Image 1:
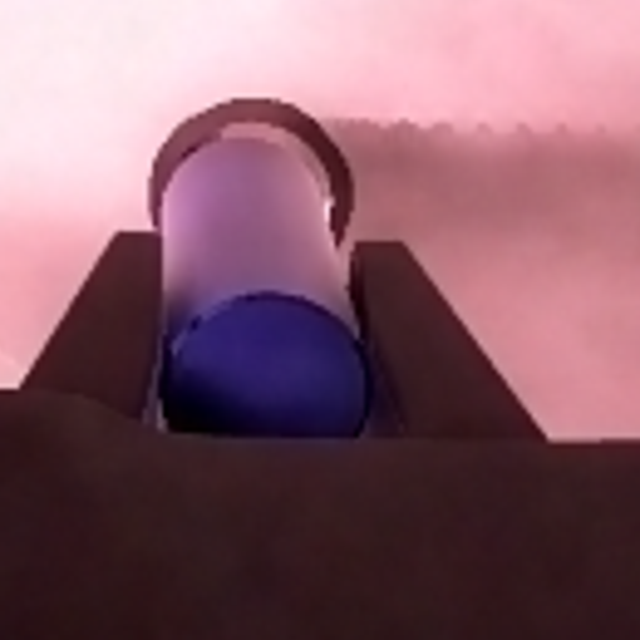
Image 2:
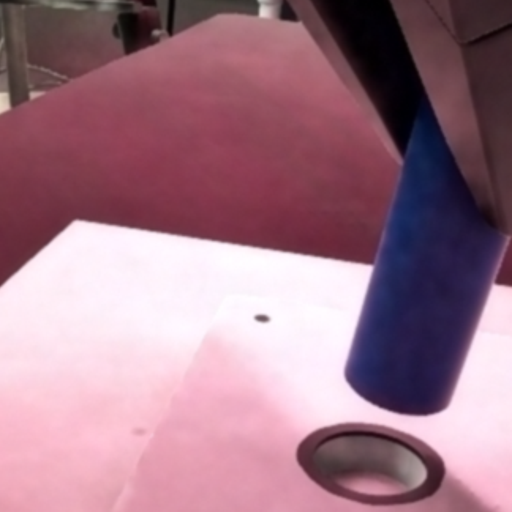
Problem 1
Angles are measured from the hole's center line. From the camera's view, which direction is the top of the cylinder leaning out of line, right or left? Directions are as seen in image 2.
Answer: Right

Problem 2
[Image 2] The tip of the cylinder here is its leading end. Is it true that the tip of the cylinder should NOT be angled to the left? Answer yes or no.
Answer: yes

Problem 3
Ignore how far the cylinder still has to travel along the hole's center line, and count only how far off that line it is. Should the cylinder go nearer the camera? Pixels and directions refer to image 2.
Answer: Yes

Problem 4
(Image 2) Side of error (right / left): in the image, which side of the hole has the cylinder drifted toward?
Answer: Right

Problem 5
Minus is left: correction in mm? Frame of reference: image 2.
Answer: -1.8 mm

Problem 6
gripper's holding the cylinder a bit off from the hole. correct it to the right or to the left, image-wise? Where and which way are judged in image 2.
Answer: to the left
